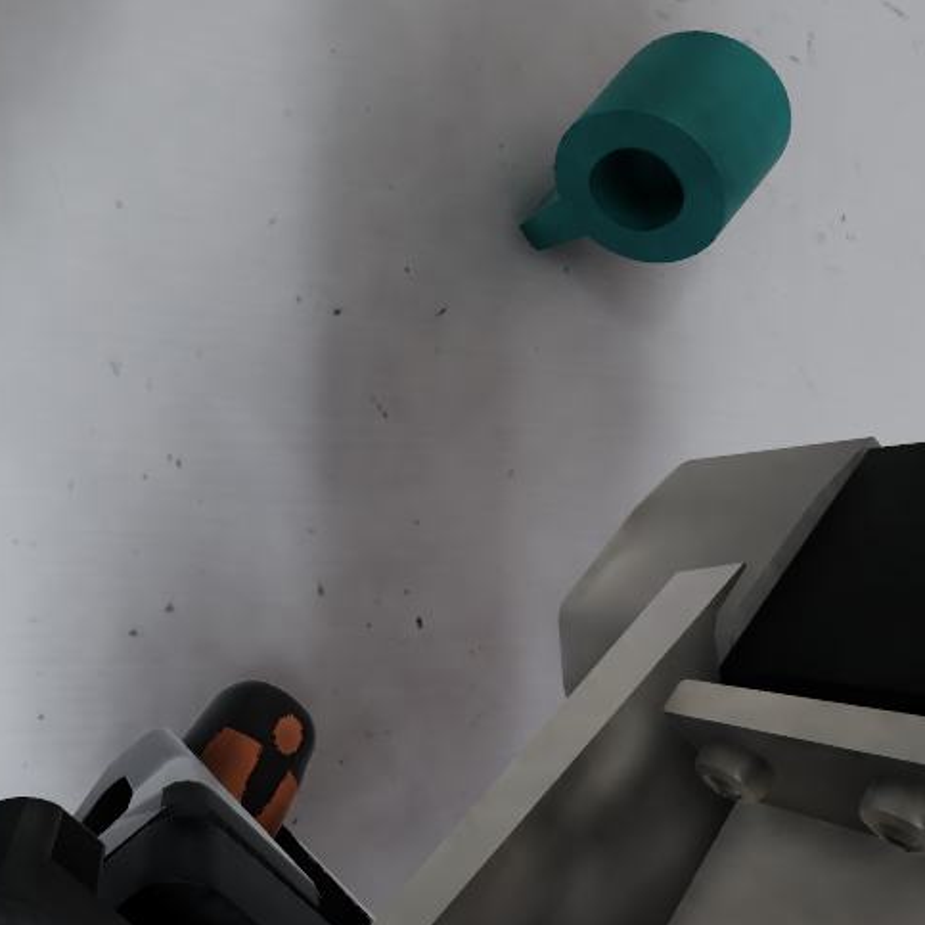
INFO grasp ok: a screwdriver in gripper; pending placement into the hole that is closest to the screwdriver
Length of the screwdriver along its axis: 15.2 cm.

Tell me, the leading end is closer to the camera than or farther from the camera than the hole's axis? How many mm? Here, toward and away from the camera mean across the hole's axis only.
15.7 mm closer
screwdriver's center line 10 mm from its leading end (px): [252, 742]
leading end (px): [275, 703]
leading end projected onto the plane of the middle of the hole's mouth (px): [706, 179]
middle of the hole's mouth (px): [634, 191]
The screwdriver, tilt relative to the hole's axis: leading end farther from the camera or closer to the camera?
farther
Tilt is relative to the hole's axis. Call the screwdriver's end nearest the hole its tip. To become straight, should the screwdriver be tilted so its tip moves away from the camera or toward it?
It should be tilted so its tip moves toward the camera.
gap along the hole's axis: 163.9 mm
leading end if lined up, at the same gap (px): [225, 673]
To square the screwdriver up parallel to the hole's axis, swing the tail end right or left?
left
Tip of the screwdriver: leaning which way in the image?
Left
